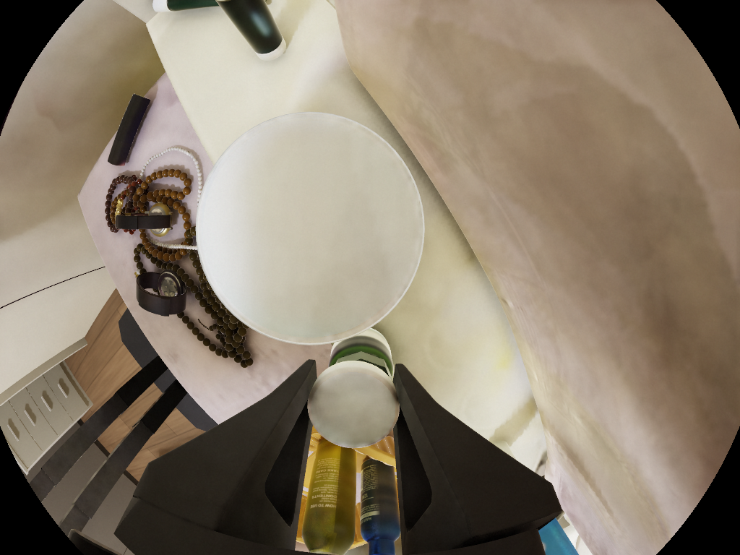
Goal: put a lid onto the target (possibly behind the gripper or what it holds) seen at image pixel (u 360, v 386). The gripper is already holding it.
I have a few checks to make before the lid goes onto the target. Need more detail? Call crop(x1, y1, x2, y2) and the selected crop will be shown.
crop(300, 310, 430, 440)
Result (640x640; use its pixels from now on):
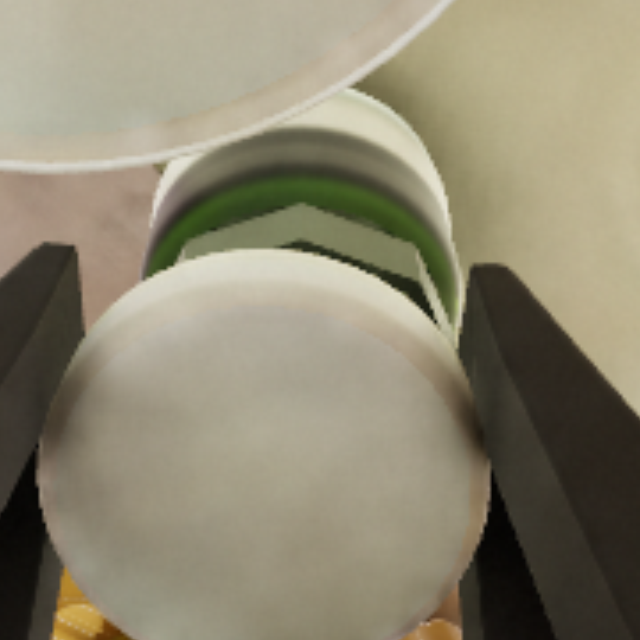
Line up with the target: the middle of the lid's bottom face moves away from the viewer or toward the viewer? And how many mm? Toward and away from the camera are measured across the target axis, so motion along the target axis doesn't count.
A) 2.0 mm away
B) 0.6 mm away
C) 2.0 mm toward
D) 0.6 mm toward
A
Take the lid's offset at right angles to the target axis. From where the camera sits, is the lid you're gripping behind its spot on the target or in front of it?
In front
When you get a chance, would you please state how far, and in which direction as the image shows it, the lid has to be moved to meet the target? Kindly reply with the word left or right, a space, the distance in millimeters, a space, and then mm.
right 2.5 mm
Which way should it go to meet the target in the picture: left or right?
Right
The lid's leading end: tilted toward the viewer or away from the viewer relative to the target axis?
away
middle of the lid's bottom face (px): [266, 449]
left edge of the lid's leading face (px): [53, 437]
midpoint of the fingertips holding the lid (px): [271, 313]
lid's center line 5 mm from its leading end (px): [264, 476]
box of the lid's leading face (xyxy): [54, 247, 479, 628]
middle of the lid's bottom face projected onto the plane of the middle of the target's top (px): [269, 356]
